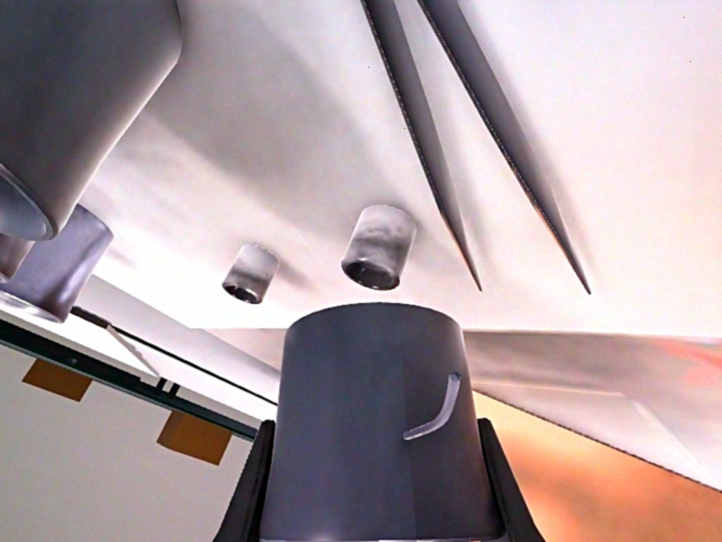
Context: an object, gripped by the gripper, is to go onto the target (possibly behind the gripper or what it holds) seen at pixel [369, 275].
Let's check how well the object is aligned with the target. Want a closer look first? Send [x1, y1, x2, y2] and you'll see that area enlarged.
[190, 152, 580, 542]
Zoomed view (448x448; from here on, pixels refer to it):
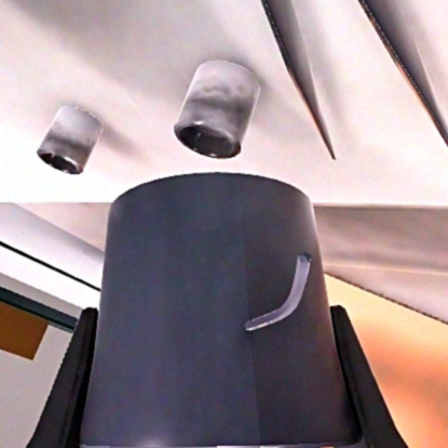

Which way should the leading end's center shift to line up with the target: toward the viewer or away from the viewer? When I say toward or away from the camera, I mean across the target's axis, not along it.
toward

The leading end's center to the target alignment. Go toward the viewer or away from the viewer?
toward

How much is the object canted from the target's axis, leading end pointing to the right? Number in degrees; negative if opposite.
-19

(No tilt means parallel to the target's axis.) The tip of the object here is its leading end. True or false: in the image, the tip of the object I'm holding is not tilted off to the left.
False

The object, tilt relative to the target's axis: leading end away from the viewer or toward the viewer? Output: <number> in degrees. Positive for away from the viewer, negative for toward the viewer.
5

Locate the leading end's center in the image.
[210, 216]

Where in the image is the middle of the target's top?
[206, 142]

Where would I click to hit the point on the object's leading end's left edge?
[108, 212]

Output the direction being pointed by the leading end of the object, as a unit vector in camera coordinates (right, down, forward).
[-0.02, -0.87, 0.50]

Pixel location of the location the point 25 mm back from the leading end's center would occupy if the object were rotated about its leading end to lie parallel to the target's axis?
[178, 312]

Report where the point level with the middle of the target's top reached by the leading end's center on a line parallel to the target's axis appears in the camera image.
[226, 169]
